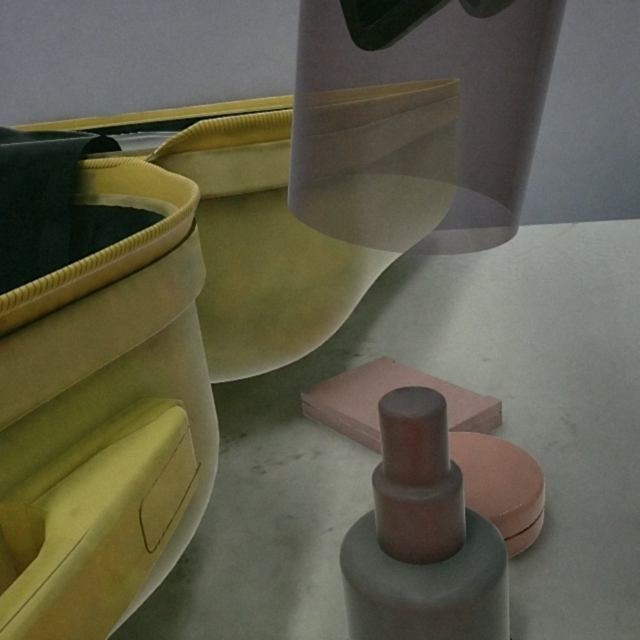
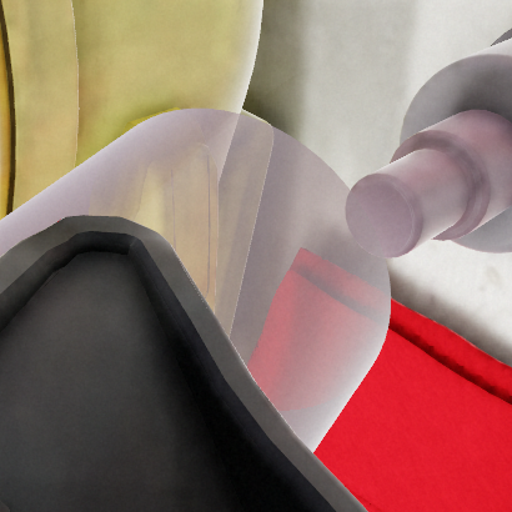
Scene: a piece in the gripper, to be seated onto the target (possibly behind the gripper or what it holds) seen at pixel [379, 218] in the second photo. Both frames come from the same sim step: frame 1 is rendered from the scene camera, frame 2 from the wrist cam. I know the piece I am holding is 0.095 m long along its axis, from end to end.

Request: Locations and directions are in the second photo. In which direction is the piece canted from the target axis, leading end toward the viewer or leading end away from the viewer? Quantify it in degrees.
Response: 5 degrees away
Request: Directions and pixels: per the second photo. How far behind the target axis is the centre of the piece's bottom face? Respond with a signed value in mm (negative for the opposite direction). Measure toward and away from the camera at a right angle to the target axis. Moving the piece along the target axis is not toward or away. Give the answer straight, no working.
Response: -3.7
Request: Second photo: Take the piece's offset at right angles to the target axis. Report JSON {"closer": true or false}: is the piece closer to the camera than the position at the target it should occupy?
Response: {"closer": true}
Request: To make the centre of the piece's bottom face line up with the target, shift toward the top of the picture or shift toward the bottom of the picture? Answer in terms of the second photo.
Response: down
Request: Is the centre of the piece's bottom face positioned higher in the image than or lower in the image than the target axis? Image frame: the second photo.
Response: higher
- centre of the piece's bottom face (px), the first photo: (402, 208)
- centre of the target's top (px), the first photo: (411, 398)
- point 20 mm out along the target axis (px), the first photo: (406, 318)
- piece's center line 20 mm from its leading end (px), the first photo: (414, 116)
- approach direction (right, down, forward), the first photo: [0.10, 0.93, 0.35]
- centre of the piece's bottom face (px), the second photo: (228, 271)
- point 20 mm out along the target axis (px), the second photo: (315, 254)
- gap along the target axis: 43.3 mm
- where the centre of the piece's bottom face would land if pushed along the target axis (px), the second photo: (384, 189)
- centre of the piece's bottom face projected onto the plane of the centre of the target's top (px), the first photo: (414, 388)
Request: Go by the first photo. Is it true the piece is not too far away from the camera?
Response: No
